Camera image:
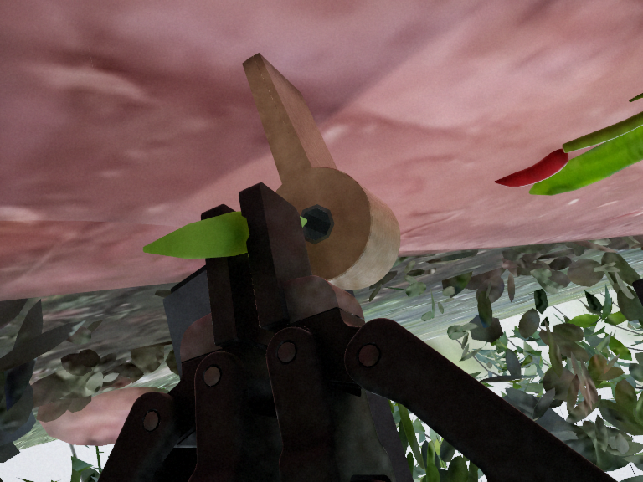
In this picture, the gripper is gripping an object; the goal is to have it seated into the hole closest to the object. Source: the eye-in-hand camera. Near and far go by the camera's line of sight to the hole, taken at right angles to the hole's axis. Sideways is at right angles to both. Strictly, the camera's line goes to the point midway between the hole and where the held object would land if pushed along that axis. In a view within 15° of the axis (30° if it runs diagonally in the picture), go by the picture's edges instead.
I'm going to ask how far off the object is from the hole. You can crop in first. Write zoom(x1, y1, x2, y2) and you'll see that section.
zoom(270, 180, 370, 280)
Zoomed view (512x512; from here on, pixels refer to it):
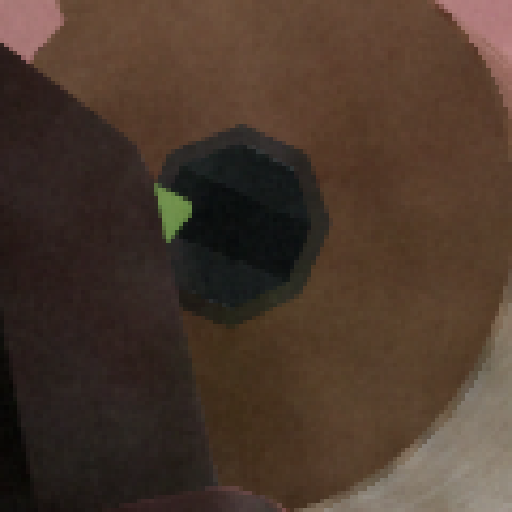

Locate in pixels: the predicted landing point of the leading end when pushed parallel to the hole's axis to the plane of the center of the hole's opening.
(210, 218)

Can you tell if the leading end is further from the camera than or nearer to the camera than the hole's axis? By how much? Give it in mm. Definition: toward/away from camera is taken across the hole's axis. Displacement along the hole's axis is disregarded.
1.8 mm further

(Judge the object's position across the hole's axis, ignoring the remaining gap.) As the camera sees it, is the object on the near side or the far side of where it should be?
the far side

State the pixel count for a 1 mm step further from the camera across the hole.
12.6

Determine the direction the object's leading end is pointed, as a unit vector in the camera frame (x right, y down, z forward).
[0.29, -0.10, 0.95]

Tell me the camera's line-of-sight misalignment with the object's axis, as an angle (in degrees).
19

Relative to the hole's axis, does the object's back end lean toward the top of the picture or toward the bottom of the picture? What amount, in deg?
10° down

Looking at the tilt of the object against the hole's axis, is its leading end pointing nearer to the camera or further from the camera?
Further

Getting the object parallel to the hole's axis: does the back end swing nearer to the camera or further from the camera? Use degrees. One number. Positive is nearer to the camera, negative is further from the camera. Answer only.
-10

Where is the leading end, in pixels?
(186, 208)

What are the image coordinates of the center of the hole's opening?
(231, 225)

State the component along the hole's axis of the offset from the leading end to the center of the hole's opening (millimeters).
4.3

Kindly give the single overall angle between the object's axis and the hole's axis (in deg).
15
